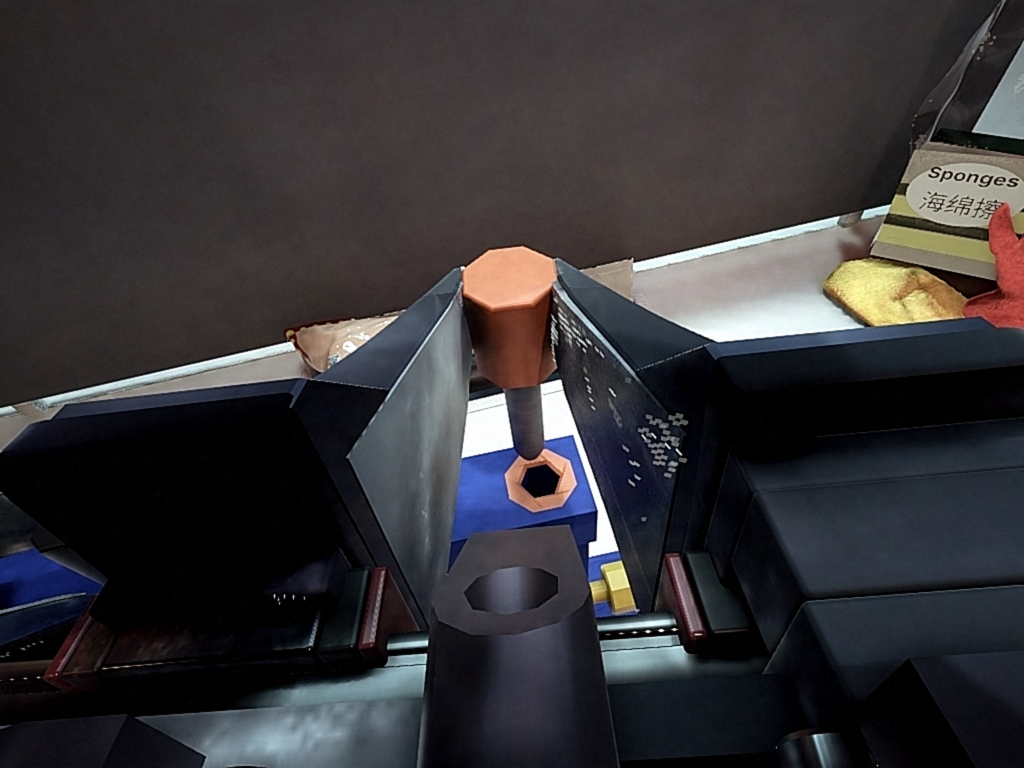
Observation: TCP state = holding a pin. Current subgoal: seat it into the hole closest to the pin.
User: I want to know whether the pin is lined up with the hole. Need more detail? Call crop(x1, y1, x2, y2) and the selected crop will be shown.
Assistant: crop(450, 360, 610, 520)
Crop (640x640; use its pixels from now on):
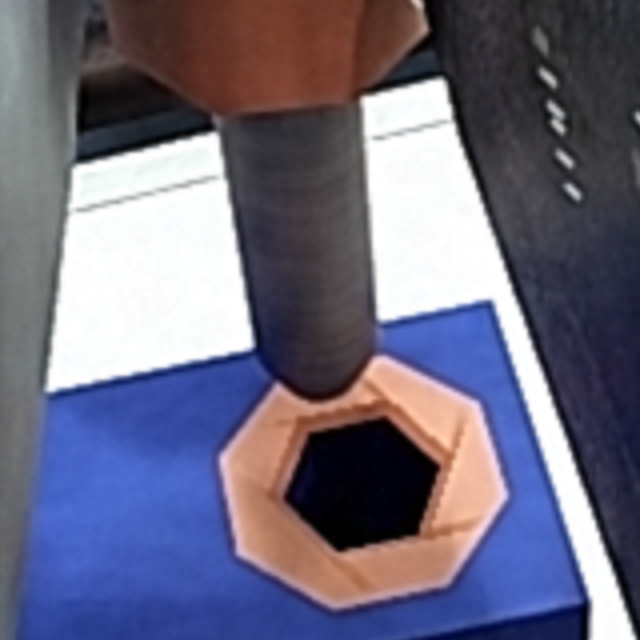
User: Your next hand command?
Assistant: Tilt the pin's upper end 3° away from the viewer, pivoting on its bottom. Shift the pin 2.0 mm to the right and 4.5 mm toward the viewer. Then push it straight in.
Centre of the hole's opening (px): (360, 476)
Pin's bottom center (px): (320, 368)
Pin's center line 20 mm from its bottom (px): (302, 221)
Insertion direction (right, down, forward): [0.11, 0.67, 0.73]
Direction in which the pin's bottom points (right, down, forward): [0.09, 0.63, 0.77]
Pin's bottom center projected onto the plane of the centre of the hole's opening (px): (329, 433)
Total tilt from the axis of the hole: 3°
